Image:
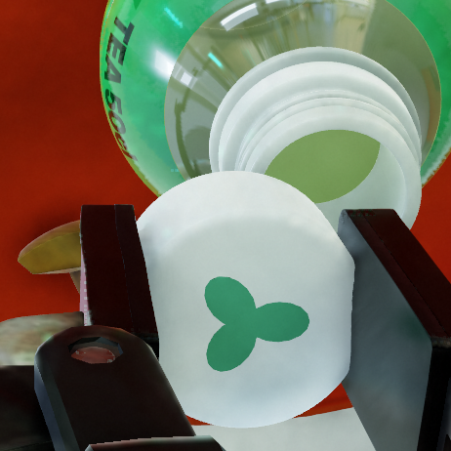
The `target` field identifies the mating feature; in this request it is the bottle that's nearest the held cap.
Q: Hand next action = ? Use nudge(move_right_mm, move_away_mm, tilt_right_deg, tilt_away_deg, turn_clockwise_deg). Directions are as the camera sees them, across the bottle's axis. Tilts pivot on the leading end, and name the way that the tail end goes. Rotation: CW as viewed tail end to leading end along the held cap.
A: nudge(16.5, -1.0, -6, 5, 0)
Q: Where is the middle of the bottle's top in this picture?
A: [332, 198]
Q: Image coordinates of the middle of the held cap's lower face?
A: [228, 275]
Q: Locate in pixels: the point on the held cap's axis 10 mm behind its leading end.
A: [240, 303]
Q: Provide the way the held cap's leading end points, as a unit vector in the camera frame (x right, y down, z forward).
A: [-0.01, -0.27, 0.96]
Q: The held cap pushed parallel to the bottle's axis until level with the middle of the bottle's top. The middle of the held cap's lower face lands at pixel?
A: [221, 231]
